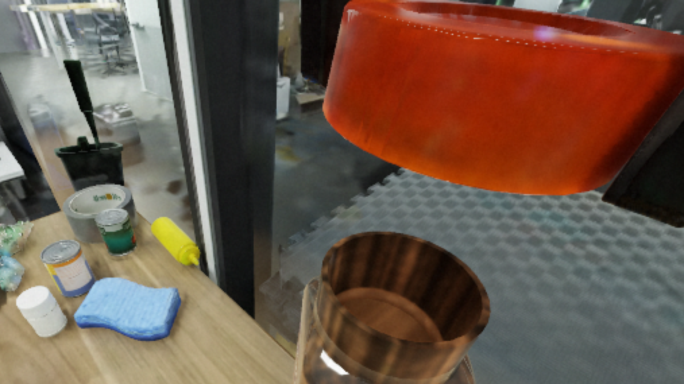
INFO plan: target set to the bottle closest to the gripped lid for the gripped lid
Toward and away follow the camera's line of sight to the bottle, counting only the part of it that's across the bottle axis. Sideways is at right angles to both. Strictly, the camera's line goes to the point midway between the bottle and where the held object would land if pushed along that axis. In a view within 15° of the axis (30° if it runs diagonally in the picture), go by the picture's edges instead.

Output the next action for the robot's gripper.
Swing the gripped lid's rear end 4.1° left, pivoting on its leading end. Shift the gripped lid 1.5 mm right and 1.6 mm to the near side. Then guide it straight on.
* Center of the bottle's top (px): (401, 279)
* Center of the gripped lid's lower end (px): (452, 123)
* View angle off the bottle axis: 48.9°
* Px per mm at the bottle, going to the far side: 2.8
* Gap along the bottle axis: 35.6 mm
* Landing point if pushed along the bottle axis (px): (396, 272)
